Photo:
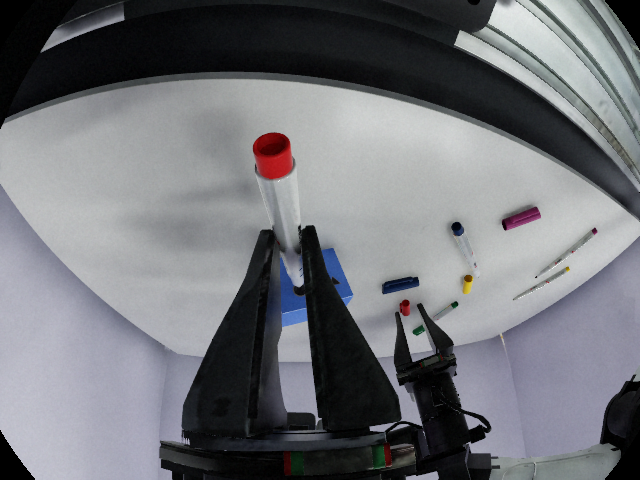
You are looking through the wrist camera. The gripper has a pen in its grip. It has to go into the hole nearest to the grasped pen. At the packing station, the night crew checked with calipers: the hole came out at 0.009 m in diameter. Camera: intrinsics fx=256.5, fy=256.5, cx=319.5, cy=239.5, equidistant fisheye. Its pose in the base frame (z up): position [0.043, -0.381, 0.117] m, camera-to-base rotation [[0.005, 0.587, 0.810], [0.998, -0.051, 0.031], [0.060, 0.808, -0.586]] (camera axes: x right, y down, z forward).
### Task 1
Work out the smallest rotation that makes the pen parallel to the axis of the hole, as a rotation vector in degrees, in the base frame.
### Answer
[-2, -12, -9]
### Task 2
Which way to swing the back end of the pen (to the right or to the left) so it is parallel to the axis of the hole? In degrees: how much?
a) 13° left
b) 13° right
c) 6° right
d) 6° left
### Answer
c
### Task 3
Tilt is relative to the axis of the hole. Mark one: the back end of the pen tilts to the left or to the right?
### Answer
left
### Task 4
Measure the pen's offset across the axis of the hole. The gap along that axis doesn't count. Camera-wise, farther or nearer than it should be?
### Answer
Farther
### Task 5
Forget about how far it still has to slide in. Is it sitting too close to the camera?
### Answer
No
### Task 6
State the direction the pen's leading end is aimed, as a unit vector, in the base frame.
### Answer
[0.98, -0.02, -0.21]
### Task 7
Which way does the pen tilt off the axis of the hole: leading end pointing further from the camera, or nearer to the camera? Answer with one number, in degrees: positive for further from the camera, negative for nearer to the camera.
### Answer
14
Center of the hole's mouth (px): [300, 289]
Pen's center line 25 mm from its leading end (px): [297, 276]
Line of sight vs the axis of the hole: 26°
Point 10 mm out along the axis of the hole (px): [301, 283]
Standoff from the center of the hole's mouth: 2.6 mm
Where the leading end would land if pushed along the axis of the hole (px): [298, 287]
